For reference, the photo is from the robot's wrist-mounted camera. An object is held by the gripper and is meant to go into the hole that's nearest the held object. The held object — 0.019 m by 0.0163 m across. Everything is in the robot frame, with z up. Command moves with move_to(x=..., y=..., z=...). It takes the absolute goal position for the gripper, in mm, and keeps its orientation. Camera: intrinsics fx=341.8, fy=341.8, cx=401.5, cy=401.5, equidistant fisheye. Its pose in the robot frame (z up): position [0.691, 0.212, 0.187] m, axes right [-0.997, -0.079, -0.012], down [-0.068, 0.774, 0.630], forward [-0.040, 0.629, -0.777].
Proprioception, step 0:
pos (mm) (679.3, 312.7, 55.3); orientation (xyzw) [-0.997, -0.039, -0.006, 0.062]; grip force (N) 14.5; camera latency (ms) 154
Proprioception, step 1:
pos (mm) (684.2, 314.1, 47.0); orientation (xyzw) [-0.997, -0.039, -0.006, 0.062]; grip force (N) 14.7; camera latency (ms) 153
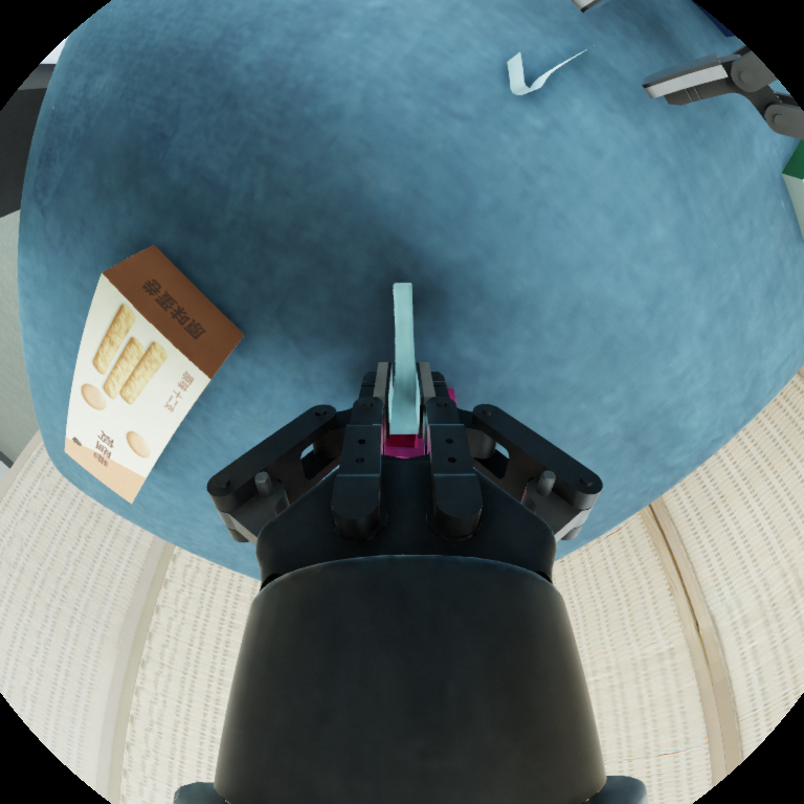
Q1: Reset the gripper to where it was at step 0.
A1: move_to(x=679.3, y=312.7, z=55.3)
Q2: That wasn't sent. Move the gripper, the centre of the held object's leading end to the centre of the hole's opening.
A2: move_to(x=683.8, y=318.5, z=49.0)
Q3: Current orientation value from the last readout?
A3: [-0.997, -0.039, -0.006, 0.062]
